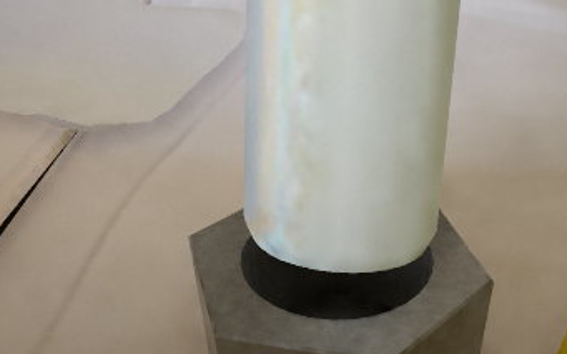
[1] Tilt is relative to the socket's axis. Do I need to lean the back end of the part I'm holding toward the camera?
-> Yes.
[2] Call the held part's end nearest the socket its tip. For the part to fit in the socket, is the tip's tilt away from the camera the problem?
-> No
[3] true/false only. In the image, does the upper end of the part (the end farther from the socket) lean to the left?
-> false
